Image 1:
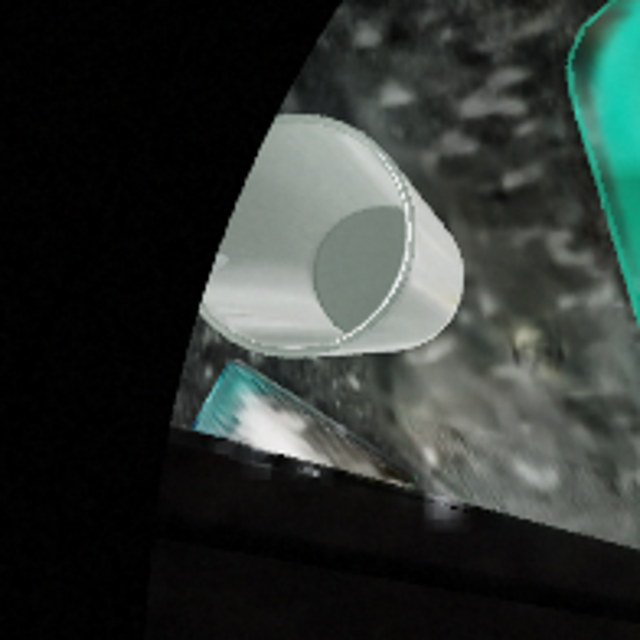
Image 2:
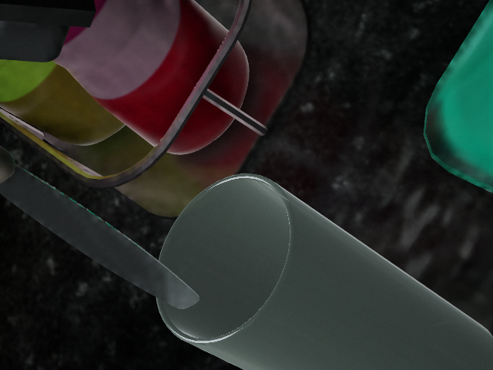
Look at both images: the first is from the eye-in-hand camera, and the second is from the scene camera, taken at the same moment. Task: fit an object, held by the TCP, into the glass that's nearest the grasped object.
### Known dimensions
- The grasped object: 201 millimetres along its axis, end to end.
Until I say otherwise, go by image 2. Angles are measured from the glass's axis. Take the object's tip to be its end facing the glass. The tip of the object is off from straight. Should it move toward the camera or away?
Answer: toward

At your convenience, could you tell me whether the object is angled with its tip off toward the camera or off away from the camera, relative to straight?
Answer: Away

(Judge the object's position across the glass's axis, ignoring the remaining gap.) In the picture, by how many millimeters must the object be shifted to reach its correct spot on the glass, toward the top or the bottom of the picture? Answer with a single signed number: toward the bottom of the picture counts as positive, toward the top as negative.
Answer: -20 mm
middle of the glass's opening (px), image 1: [286, 232]
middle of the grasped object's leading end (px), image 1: [215, 254]
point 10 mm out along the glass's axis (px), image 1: [276, 228]
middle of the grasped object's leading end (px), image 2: [192, 304]
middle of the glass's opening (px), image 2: [222, 257]
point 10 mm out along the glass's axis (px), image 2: [204, 247]
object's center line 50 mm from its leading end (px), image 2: [115, 256]
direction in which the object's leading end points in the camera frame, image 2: [0.50, 0.38, 0.78]
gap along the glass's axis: 3 mm
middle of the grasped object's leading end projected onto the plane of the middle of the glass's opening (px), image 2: [197, 307]
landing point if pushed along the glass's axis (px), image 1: [218, 255]

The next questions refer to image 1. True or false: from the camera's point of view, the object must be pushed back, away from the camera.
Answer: False

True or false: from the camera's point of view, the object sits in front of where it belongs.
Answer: False
